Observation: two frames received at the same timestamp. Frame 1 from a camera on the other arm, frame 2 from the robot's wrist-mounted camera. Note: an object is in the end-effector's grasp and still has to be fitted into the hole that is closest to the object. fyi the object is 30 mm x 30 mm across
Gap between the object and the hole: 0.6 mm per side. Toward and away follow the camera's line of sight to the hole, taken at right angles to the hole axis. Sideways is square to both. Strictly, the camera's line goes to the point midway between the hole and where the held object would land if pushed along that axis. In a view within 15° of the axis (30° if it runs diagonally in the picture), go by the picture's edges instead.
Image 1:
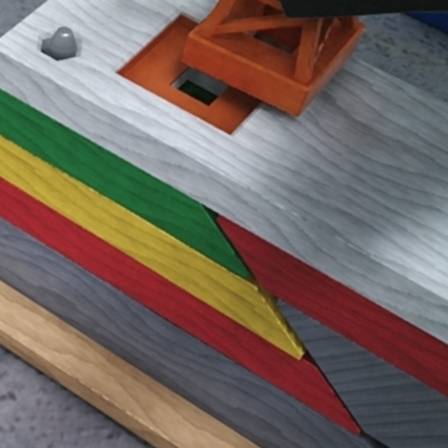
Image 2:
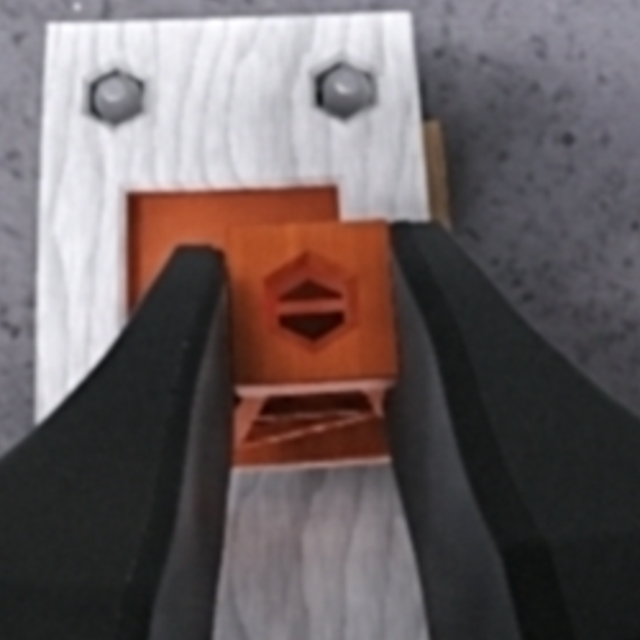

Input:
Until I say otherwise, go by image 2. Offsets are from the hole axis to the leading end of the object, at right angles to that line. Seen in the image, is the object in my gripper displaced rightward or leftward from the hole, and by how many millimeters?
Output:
Rightward, 10.5 mm
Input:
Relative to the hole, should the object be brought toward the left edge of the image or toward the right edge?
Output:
It should be brought toward the left edge.
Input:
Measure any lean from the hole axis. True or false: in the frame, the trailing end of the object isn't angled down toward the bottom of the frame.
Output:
True
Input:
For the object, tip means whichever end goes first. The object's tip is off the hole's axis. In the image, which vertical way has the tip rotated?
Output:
Down
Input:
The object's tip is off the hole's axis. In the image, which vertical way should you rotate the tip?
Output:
Up
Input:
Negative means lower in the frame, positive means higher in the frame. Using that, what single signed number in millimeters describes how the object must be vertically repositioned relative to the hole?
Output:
+9.7 mm
